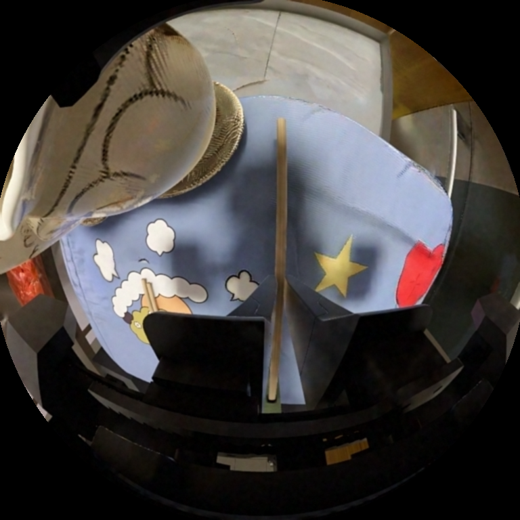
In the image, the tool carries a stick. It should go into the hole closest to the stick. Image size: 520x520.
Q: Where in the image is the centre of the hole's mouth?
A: (271, 398)
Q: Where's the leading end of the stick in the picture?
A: (271, 397)
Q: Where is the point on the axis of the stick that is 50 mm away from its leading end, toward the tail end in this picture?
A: (274, 366)
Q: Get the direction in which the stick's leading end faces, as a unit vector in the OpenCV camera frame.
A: [0.00, 0.96, 0.29]
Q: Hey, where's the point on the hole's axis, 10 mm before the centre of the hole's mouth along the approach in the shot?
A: (273, 394)
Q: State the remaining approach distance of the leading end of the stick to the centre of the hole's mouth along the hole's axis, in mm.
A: Can't tell exactly at this size: roughly 0 to 7 mm. A closer look would help.
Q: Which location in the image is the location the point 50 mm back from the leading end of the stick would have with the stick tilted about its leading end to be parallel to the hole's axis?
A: (280, 373)
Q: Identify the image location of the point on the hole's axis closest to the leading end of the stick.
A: (271, 398)
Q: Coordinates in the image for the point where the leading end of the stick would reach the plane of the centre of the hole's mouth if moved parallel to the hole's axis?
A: (271, 398)
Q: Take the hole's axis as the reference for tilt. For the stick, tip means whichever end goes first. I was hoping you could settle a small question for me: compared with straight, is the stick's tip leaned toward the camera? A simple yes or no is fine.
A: Yes
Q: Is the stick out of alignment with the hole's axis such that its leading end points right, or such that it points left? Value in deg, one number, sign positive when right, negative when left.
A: 7.0
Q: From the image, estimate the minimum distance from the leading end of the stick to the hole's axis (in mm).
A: 0.7 mm
